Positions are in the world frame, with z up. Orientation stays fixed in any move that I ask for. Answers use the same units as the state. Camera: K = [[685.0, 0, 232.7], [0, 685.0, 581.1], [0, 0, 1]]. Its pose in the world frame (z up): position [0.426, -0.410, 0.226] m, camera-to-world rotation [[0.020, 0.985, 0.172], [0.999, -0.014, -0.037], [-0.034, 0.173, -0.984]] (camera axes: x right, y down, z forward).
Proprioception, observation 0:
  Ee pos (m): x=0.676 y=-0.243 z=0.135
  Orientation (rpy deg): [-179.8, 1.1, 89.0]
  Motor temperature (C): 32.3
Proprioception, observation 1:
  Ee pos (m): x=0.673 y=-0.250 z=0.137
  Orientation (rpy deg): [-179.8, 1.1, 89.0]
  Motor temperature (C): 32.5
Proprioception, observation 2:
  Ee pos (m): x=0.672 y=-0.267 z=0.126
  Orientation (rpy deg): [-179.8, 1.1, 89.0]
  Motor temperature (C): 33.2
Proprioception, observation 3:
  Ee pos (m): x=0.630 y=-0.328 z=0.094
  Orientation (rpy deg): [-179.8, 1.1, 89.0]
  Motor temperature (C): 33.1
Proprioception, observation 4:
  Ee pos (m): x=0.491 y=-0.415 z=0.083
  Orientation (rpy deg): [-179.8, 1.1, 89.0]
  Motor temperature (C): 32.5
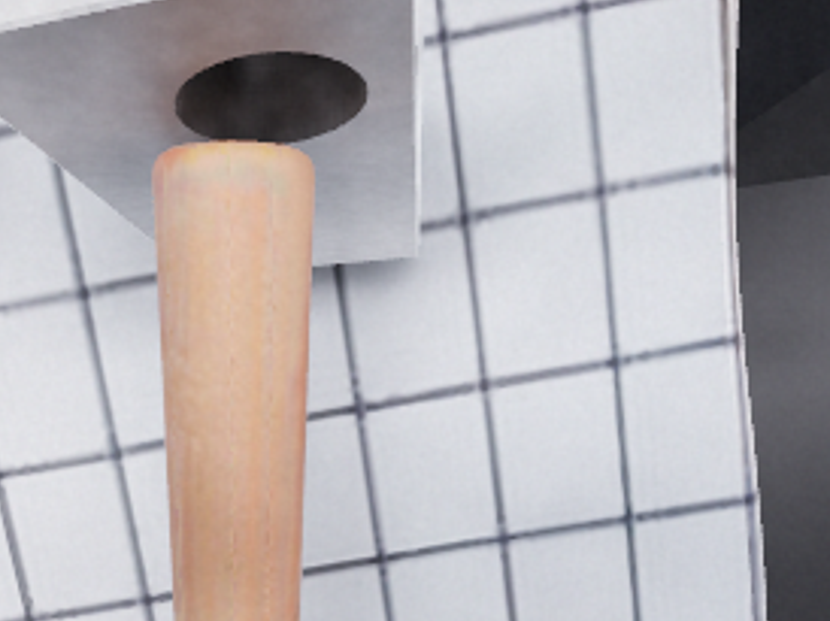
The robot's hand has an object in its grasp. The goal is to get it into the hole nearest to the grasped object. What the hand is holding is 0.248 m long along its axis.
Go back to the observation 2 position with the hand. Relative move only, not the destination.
x=0.181 y=0.148 z=0.043

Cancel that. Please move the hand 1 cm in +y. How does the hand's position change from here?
x=0.000 y=0.010 z=0.000

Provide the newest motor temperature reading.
32.5 C

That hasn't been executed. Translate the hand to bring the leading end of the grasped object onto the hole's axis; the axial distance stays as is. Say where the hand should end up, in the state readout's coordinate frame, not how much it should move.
x=0.491 y=-0.409 z=0.088
